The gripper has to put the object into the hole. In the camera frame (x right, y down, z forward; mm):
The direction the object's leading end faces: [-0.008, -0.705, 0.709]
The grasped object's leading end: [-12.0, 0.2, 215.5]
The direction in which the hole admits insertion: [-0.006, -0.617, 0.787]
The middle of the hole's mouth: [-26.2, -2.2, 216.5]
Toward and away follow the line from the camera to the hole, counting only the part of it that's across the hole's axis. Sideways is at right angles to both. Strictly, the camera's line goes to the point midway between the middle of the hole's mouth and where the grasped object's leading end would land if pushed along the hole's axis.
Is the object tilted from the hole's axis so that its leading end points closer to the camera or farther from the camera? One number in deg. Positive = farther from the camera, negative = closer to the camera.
-7
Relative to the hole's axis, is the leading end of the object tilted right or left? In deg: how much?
Left, 1°
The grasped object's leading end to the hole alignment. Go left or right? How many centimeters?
Left, 1.42 cm
